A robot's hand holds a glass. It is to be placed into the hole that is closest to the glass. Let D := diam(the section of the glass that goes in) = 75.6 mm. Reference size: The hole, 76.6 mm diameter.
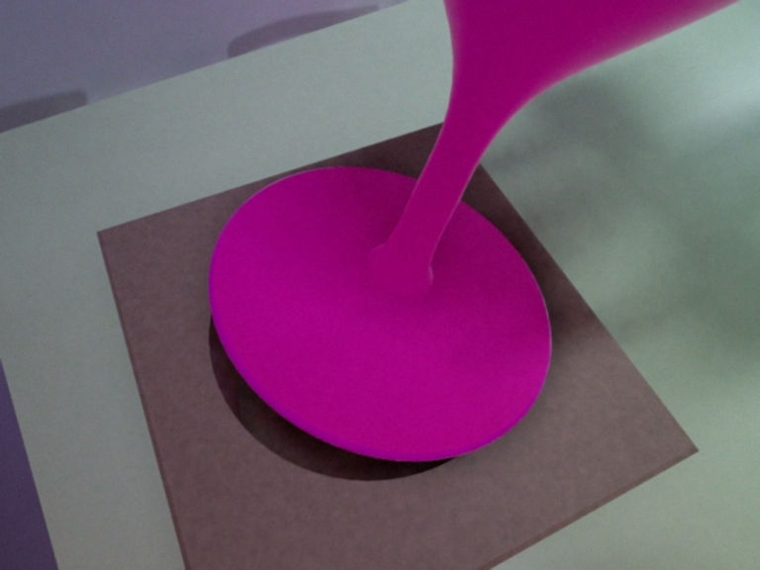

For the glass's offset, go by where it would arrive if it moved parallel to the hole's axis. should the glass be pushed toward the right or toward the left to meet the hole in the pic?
toward the left

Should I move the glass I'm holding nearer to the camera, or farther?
I should move it farther.

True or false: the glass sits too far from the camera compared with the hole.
False

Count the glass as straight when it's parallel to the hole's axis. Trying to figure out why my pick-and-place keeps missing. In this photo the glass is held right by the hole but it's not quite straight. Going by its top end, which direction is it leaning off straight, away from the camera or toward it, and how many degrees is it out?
Away from the camera, 7°

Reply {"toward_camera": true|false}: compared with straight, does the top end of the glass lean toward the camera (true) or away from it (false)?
{"toward_camera": false}

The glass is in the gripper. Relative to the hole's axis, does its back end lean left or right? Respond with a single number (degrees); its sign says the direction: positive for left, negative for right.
-14

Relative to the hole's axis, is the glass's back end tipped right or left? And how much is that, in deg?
Right, 14°

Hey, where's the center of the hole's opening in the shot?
(369, 317)

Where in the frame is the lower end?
(389, 290)

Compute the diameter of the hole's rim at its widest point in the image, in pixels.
317 px

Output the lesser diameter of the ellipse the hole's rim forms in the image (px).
281 px

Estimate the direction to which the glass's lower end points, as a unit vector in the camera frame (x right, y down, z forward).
[-0.27, 0.59, 0.76]

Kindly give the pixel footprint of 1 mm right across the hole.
4.1

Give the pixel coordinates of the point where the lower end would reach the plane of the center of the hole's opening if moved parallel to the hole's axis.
(386, 324)
